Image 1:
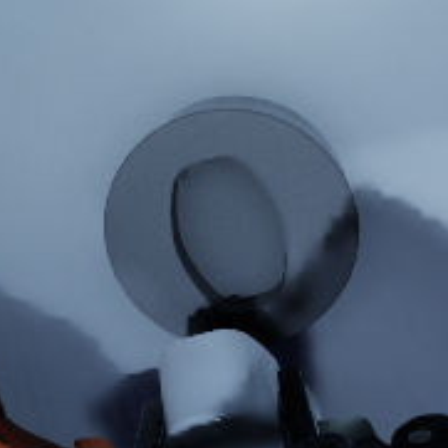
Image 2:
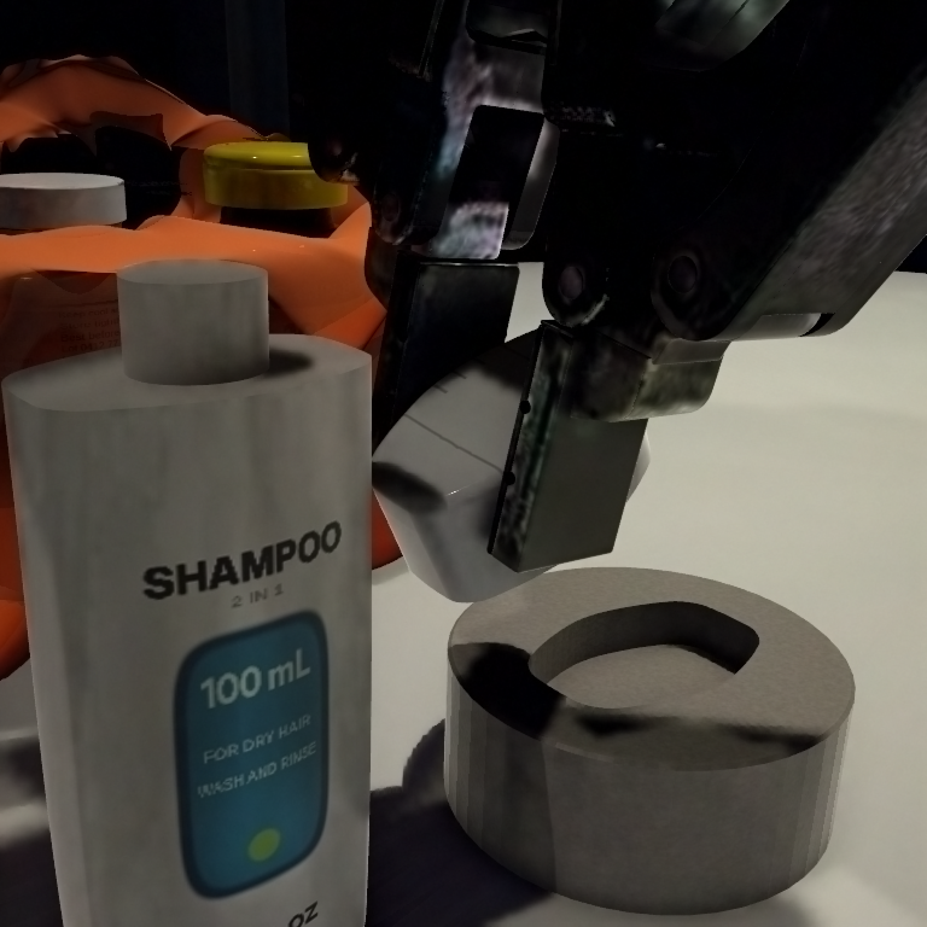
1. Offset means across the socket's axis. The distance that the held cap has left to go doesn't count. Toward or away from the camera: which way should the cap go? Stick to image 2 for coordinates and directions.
Away from the camera
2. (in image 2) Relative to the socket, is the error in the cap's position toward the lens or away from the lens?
Toward the lens
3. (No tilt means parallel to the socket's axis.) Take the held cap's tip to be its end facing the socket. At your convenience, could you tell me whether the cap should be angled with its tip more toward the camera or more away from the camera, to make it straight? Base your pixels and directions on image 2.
Toward
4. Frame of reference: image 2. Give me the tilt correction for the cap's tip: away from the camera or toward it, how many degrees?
Toward the camera, 24°
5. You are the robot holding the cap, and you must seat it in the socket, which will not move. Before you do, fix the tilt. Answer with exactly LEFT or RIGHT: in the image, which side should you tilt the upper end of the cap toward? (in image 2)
RIGHT
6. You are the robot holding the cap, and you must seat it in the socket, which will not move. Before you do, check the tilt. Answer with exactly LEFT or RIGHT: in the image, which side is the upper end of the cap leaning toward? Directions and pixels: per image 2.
LEFT
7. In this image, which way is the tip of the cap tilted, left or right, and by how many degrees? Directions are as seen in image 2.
Right, 14 degrees
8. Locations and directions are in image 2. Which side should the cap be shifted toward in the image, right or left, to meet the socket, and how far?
Right, 22.9 mm
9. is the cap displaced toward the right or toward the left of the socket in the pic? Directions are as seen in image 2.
toward the left
